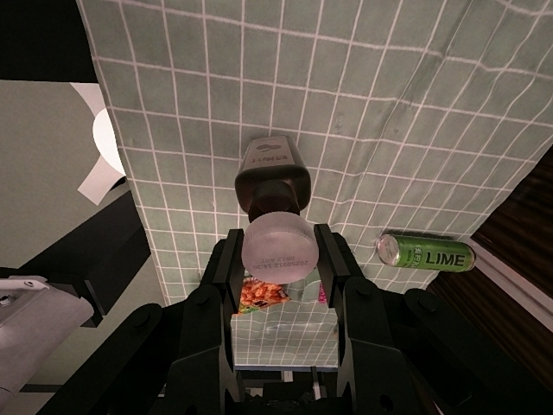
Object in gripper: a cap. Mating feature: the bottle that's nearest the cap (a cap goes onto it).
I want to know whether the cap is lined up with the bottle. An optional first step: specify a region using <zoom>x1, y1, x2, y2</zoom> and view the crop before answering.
<zoom>230, 160, 370, 300</zoom>
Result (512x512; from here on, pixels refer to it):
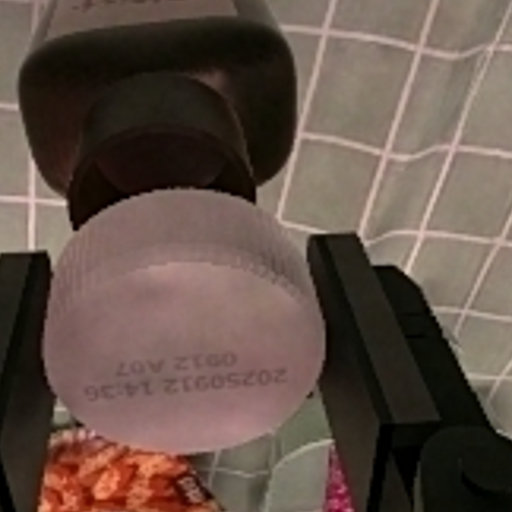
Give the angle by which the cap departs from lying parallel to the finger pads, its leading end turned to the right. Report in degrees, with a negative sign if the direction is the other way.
0.1
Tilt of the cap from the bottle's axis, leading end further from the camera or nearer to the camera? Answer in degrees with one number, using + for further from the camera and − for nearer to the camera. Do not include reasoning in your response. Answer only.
0.0
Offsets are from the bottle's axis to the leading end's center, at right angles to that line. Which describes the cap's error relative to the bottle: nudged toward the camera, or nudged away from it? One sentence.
It's nudged away from the camera.
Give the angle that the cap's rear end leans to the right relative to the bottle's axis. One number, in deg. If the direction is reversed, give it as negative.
0.0
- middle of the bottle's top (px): (162, 207)
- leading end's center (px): (181, 294)
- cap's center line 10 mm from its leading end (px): (183, 339)
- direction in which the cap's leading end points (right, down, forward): [-0.02, -0.53, 0.85]
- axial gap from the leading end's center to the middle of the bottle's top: 18.7 mm
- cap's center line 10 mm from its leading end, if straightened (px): (183, 339)
